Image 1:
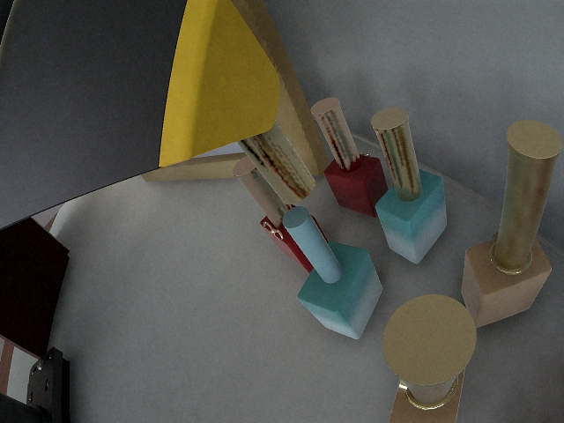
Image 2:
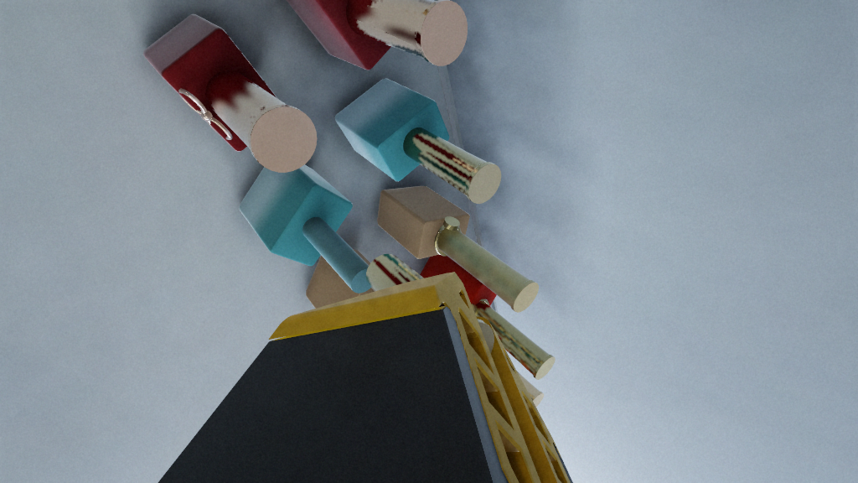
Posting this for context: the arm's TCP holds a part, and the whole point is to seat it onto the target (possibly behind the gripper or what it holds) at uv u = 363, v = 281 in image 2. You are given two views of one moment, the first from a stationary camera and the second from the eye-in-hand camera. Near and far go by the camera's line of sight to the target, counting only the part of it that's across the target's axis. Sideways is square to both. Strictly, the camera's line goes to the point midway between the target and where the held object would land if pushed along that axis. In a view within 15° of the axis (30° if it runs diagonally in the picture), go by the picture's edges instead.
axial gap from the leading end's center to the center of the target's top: 5 mm
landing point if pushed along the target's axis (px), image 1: [305, 201]
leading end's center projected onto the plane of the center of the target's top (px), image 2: [375, 264]
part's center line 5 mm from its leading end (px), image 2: [391, 278]
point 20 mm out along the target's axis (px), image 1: [265, 172]

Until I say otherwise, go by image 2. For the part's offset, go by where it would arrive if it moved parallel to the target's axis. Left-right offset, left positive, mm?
-7 mm

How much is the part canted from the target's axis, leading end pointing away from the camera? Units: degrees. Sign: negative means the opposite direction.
12

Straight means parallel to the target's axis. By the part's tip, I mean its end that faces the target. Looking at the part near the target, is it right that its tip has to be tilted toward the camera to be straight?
Yes
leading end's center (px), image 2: [384, 272]
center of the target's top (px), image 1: [295, 217]
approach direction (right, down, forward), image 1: [0.44, 0.64, 0.63]
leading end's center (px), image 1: [298, 191]

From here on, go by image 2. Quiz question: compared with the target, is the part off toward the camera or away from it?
Toward it

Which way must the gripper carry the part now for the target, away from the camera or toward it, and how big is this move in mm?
Away from the camera, 2 mm.
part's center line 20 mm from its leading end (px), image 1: [264, 142]
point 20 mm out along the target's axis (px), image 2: [398, 317]

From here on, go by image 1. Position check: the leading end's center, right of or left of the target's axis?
right

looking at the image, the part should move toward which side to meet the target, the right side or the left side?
the left side
